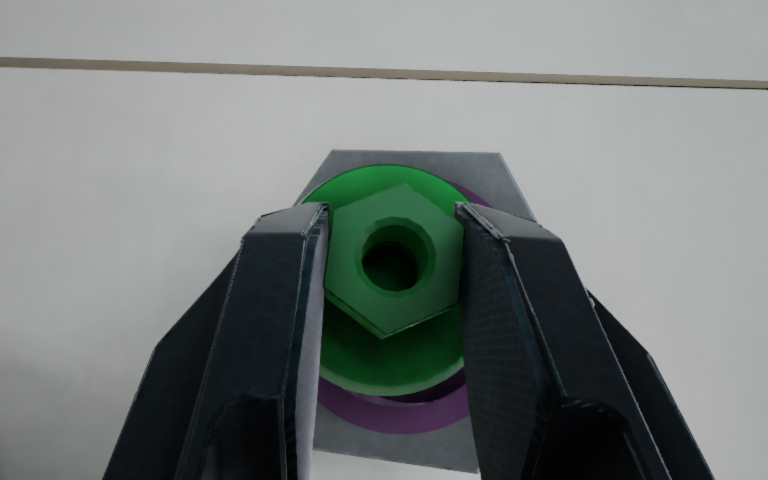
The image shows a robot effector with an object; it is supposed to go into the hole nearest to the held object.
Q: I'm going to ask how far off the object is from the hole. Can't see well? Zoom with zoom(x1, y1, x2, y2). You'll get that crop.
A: zoom(260, 70, 670, 480)
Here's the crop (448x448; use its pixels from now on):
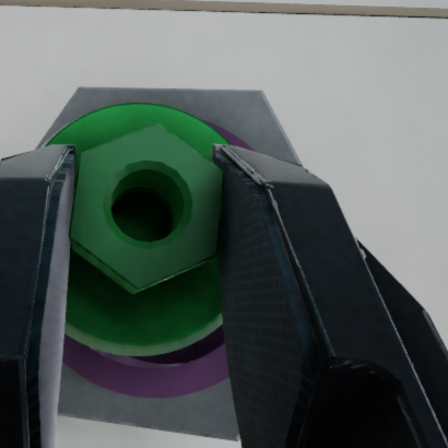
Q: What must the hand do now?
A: Tilt the object's back end 17° to the left, pivoting on its leading end. Shift the object 1.3 mm to the left and 2.1 mm toward the bottom of the picture. Then guide it straight in.
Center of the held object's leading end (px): [137, 226]
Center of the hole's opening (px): [151, 249]
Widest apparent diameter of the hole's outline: 230 px
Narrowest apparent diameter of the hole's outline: 222 px
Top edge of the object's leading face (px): [137, 105]
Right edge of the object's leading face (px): [262, 226]
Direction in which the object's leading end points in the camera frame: [-0.06, 0.19, 0.98]
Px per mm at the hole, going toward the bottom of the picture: 5.3
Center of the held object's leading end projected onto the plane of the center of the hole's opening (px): [157, 238]
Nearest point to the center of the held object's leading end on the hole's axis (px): [130, 239]
